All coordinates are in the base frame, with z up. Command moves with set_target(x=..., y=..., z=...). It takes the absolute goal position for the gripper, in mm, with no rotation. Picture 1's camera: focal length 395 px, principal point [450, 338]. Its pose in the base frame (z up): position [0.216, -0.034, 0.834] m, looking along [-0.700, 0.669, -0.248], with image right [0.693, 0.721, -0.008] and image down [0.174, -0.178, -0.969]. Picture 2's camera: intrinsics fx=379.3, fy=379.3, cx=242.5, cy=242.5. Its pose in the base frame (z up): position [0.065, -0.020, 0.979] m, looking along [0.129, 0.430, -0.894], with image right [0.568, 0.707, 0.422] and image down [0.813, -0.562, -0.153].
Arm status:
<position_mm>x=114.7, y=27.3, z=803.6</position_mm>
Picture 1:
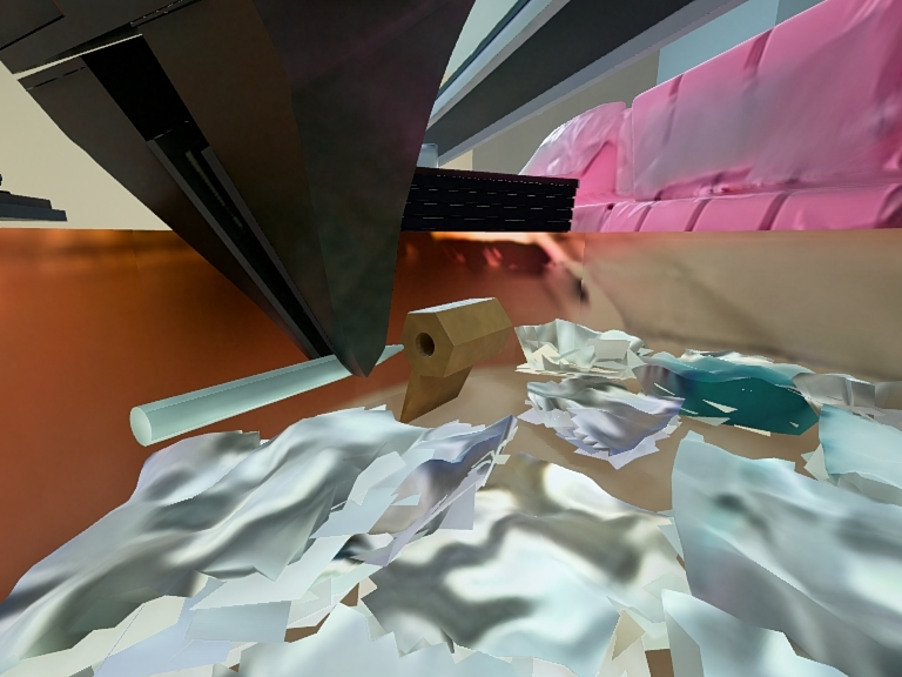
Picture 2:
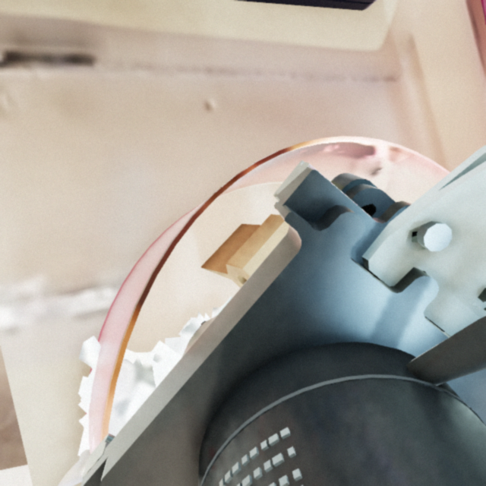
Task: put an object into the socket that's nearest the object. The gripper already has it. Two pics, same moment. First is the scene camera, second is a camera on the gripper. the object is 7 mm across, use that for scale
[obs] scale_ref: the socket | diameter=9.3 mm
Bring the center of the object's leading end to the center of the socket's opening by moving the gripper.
set_target(x=113.2, y=38.7, z=801.9)
